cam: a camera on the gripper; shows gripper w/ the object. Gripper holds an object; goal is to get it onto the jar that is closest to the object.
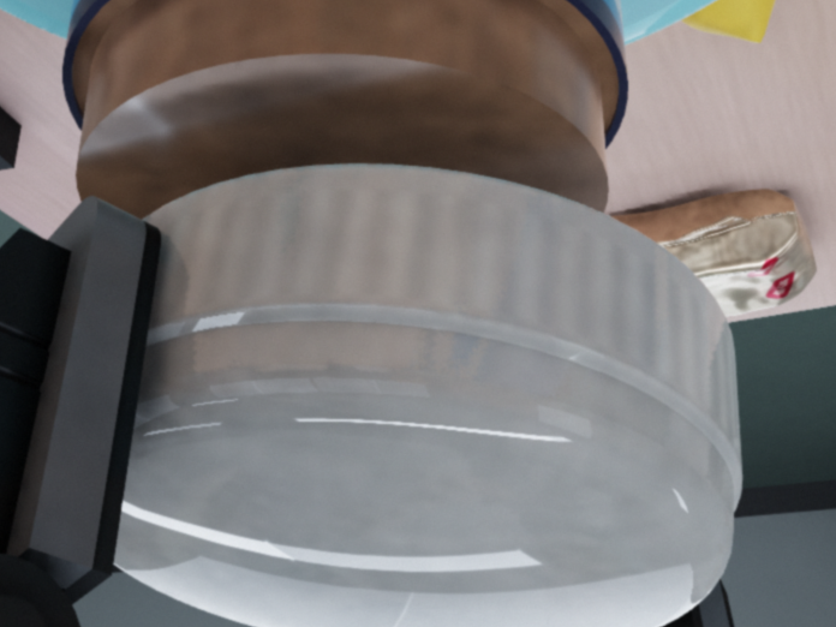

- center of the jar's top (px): (343, 207)
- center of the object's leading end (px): (408, 355)
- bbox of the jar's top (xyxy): [75, 55, 608, 310]
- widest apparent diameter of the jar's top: 533 px
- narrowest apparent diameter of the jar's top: 257 px
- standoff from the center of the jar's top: 19 mm
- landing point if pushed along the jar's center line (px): (408, 209)
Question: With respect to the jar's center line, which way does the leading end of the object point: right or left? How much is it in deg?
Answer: right, 6°
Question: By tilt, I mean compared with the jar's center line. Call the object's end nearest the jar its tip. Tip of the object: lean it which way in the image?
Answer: Left
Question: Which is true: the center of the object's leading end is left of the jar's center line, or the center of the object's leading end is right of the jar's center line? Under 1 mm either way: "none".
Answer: right
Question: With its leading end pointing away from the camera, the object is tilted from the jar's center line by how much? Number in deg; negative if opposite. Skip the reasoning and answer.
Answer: 8
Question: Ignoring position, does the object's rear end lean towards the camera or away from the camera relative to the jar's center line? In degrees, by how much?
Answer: towards, 8°
